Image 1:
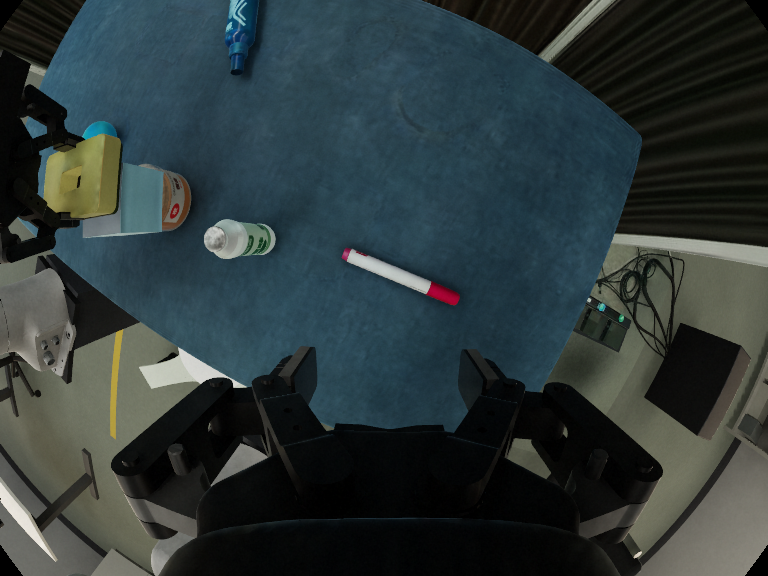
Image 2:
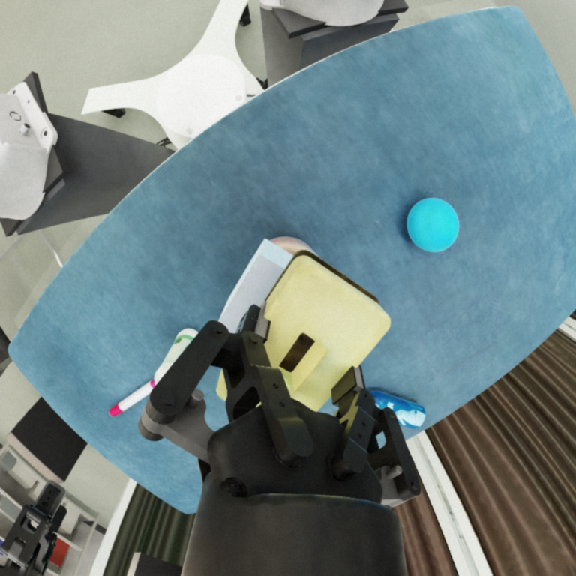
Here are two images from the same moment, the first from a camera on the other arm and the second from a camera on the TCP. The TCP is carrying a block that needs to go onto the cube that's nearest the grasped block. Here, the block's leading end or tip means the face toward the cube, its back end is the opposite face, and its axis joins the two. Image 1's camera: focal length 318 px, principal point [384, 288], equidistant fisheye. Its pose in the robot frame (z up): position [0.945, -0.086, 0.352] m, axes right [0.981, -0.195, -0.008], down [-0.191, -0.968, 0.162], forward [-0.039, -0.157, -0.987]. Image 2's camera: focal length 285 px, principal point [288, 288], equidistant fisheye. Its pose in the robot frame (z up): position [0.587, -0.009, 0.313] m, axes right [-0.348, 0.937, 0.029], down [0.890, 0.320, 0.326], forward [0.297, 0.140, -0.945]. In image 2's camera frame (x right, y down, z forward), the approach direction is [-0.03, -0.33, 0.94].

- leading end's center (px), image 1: [88, 184]
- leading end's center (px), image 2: [297, 336]
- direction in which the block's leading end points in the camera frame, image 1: [0.01, -0.16, 0.99]
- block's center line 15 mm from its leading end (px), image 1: [77, 183]
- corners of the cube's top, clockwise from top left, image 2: [259, 252], [341, 302], [290, 370], [213, 330]
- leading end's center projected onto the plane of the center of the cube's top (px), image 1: [100, 186]
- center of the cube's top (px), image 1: [100, 201]

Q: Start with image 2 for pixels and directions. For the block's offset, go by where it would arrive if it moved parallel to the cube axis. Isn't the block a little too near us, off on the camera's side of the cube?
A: No

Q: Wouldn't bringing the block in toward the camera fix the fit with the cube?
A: Yes
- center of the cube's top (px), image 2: [276, 317]
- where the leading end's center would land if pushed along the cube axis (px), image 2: [296, 325]
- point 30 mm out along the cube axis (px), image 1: [79, 200]
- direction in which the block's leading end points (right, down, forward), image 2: [-0.03, -0.33, 0.94]

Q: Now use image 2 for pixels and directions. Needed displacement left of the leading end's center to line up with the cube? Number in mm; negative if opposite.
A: 14.4

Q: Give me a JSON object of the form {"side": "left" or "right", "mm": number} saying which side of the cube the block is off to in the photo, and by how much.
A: {"side": "right", "mm": 14.4}
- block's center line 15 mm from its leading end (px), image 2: [298, 347]
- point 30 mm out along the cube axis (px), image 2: [275, 336]

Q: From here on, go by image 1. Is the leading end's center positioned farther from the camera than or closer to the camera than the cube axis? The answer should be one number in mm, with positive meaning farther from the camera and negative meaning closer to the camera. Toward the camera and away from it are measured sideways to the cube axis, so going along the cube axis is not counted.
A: 4.9

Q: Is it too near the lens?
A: No

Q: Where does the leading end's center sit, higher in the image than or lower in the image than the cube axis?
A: higher
